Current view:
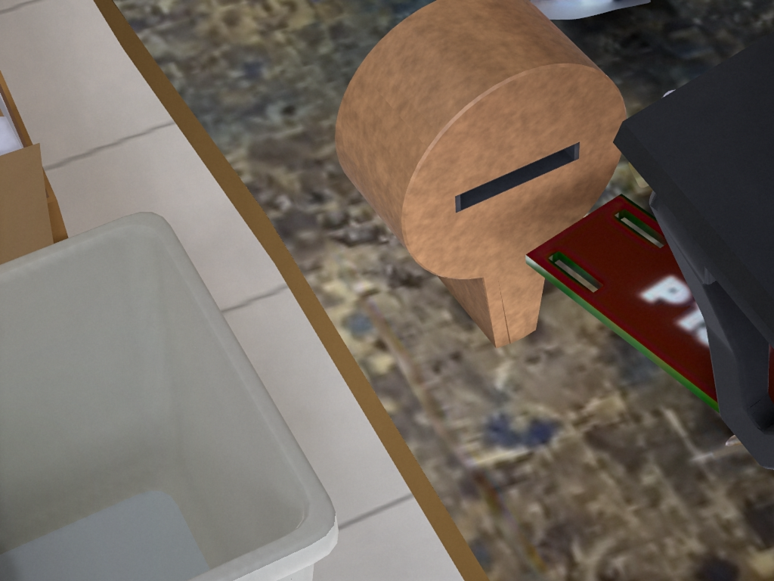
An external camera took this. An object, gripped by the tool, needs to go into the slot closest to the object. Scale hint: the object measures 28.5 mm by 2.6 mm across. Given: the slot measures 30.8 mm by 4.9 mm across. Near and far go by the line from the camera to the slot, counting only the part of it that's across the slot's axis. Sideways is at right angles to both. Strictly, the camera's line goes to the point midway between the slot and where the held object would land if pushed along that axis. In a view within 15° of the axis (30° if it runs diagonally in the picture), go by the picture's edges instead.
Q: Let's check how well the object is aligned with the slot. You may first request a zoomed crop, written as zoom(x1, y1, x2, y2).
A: zoom(440, 70, 770, 400)
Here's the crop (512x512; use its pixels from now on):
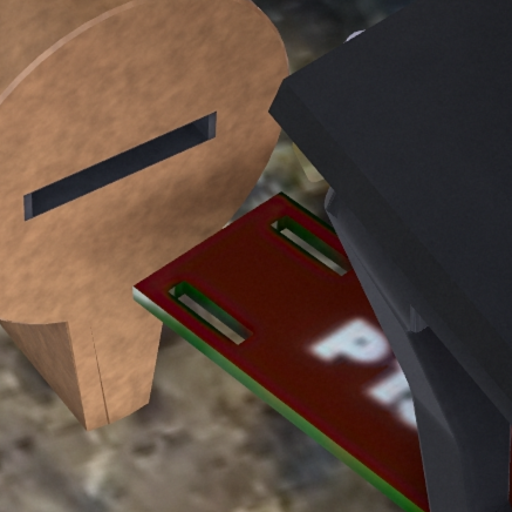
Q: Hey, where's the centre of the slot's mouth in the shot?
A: (121, 165)
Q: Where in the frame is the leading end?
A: (208, 244)
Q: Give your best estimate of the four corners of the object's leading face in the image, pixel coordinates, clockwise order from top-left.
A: (132, 286), (281, 191), (281, 204), (133, 299)
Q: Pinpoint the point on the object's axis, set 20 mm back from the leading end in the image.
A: (306, 317)
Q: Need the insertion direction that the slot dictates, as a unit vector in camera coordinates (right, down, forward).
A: [-0.49, -0.63, 0.61]
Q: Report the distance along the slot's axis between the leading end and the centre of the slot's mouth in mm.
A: 22.4 mm
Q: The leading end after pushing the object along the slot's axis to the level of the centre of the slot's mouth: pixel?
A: (123, 152)
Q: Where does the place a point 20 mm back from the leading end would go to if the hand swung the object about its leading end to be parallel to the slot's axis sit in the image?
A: (288, 332)
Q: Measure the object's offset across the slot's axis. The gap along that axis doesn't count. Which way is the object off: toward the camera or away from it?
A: Toward the camera, 2.0 mm.
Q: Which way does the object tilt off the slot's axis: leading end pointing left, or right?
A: Left
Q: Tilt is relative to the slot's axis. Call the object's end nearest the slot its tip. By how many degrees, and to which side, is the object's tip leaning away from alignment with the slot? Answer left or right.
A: 9 degrees, left
